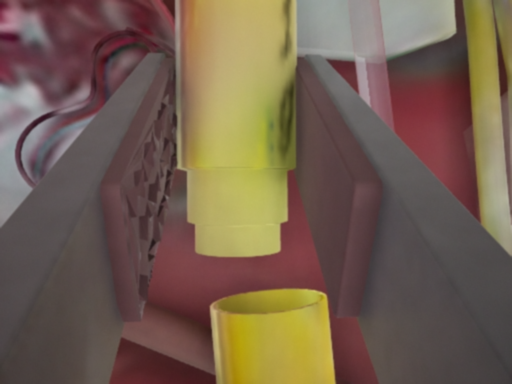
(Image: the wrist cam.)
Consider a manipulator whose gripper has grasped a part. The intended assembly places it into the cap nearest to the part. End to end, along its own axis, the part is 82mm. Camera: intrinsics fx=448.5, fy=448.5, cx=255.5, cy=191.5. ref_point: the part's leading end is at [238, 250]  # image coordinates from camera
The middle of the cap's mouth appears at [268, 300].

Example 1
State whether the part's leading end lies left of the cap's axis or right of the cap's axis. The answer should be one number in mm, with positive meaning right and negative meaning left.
-5
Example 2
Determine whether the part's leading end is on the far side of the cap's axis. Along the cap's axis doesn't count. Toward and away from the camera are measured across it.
No
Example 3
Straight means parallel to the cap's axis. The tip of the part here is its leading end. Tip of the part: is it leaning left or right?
Left.
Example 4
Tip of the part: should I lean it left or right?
Right.
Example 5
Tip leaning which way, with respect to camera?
Away from the camera.
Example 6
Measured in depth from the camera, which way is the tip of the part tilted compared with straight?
Away from the camera
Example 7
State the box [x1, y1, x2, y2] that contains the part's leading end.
[195, 244, 280, 257]
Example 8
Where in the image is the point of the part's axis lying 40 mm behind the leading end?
[236, 51]
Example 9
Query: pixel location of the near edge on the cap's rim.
[271, 312]
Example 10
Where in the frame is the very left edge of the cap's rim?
[217, 305]
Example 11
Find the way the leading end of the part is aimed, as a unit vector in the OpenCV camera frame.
[0.01, 1.00, 0.02]
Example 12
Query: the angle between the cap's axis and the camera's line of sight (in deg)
78°
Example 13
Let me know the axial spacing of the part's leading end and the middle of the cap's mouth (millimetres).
11 mm
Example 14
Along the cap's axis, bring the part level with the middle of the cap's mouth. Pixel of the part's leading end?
[243, 305]
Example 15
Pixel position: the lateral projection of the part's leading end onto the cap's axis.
[263, 246]
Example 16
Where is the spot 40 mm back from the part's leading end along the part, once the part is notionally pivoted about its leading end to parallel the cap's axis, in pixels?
[220, 55]
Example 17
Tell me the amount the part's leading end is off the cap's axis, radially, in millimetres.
6 mm
